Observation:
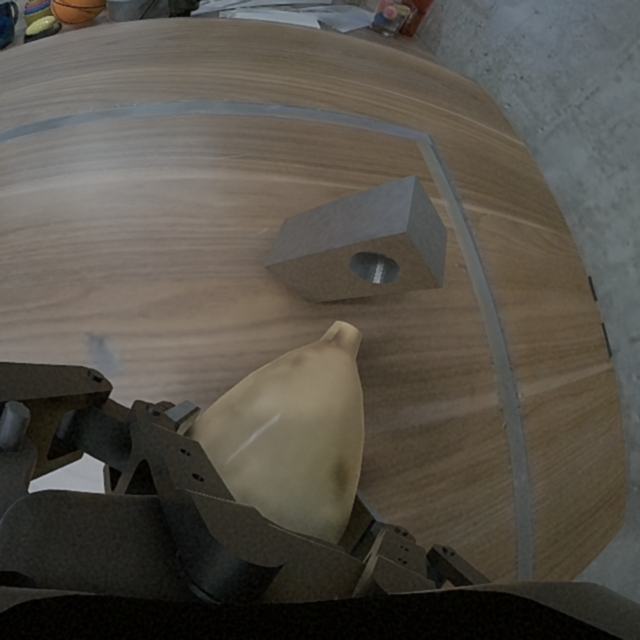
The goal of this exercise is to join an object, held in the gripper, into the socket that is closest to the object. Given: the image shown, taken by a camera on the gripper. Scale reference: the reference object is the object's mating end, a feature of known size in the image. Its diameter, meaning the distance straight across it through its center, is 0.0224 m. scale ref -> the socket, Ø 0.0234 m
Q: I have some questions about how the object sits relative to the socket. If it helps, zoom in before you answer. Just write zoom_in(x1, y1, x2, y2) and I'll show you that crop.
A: zoom_in(140, 150, 530, 540)
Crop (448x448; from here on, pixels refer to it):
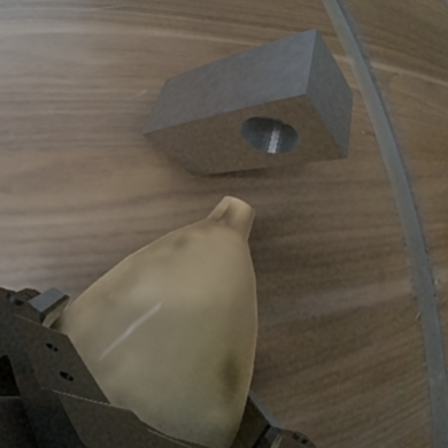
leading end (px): (240,203)
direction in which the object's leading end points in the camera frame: [0.47, -0.83, 0.28]
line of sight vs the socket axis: 55°

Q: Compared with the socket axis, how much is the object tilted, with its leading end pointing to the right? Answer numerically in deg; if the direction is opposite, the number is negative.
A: +12

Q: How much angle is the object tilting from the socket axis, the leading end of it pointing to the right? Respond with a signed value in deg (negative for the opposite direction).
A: +12
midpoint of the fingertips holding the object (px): (141,366)

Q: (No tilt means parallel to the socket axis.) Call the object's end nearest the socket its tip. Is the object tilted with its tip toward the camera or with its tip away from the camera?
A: It's tilted 5° with its tip toward the camera.

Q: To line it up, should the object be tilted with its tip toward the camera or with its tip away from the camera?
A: Tilt it 5° with its tip away from the camera.

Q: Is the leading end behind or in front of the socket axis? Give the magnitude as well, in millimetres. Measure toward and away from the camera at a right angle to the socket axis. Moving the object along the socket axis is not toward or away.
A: 0 mm
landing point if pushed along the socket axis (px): (259,133)
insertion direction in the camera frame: [0.28, -0.88, 0.39]
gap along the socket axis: 30 mm
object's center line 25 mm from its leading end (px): (206,266)
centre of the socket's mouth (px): (269,135)
